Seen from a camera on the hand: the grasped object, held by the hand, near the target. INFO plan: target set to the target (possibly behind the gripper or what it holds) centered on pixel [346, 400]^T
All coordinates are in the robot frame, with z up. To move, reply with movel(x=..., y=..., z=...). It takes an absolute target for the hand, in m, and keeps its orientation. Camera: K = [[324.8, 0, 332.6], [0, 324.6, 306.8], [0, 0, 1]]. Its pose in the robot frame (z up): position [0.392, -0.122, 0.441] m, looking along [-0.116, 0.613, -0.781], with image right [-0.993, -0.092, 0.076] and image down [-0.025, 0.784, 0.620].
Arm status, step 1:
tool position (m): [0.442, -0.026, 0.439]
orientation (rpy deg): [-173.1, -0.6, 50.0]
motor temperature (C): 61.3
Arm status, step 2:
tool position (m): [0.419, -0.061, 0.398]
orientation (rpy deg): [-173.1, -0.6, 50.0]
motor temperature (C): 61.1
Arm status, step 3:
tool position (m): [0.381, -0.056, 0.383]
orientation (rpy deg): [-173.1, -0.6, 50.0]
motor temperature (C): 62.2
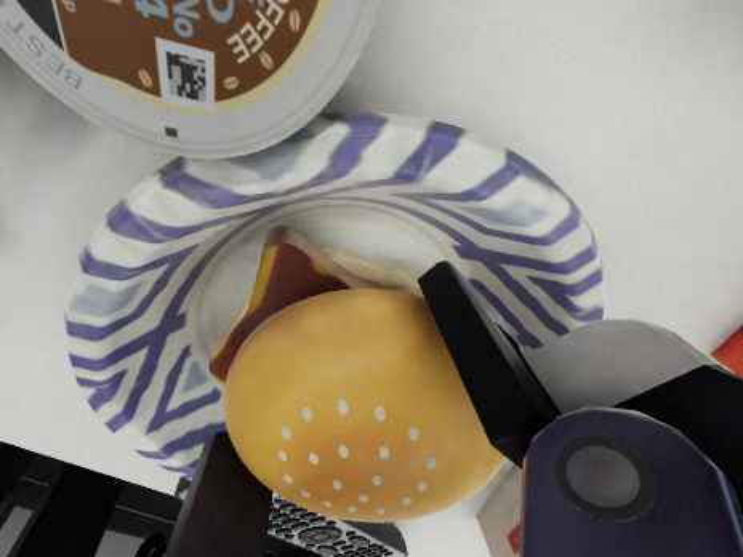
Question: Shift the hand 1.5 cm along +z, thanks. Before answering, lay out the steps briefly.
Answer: Now at [0.381, -0.056, 0.383]
Move by [0.000, 0.000, 0.015]
x: 0.381 + 0.000 = 0.381
y: -0.056 + 0.000 = -0.056
z: 0.383 + 0.015 = 0.398
Answer: movel(x=0.381, y=-0.056, z=0.398)

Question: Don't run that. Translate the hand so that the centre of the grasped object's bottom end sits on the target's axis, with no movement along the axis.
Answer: movel(x=0.384, y=-0.046, z=0.383)
